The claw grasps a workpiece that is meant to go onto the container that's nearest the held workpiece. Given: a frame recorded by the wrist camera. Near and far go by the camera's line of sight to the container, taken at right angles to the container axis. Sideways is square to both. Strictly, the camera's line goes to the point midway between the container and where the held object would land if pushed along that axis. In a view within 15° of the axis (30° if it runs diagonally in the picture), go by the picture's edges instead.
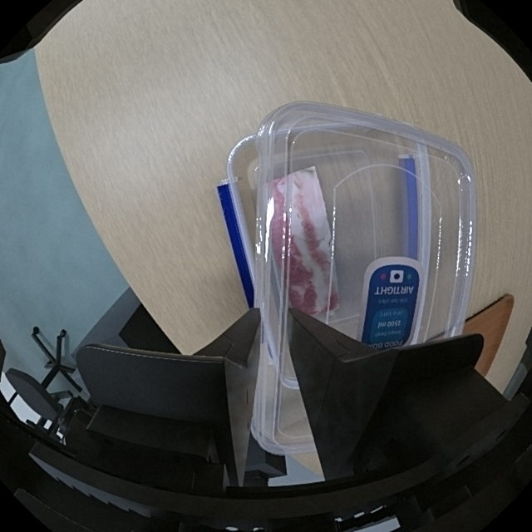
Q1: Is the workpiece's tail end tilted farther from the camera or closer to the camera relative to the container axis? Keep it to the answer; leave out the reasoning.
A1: Closer
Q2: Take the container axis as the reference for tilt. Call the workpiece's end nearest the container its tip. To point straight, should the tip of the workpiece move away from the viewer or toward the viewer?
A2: toward
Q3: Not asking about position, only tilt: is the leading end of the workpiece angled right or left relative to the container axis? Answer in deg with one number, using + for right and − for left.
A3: -11
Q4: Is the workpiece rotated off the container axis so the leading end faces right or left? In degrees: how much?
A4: 11° left
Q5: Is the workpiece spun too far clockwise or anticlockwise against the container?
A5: clockwise
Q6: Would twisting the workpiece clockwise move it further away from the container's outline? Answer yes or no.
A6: Yes
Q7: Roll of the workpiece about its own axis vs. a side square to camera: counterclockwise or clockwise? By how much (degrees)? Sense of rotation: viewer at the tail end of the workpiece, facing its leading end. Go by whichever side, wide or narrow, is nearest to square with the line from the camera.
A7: 26° counterclockwise
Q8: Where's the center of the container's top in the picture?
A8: [354, 281]
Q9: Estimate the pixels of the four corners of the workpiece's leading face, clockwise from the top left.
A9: [256, 104], [459, 152], [420, 414], [249, 443]
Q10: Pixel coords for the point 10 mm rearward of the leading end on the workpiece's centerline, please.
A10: [386, 308]
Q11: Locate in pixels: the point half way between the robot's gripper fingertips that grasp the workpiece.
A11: [270, 319]
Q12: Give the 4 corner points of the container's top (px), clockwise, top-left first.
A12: [219, 141], [424, 122], [413, 356], [282, 392]
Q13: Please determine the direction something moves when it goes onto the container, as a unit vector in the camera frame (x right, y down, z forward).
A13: [-0.04, -0.38, 0.92]
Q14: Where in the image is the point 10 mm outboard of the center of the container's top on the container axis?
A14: [360, 288]
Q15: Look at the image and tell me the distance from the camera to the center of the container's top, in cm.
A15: 16.2 cm
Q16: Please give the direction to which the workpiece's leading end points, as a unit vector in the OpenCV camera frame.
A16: [-0.07, -0.14, 0.99]
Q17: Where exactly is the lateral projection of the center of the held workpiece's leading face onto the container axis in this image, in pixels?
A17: [373, 304]
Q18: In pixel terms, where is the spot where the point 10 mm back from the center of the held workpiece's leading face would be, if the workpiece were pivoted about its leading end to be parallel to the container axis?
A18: [385, 312]
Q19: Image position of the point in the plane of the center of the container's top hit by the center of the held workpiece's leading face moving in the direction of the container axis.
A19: [358, 280]
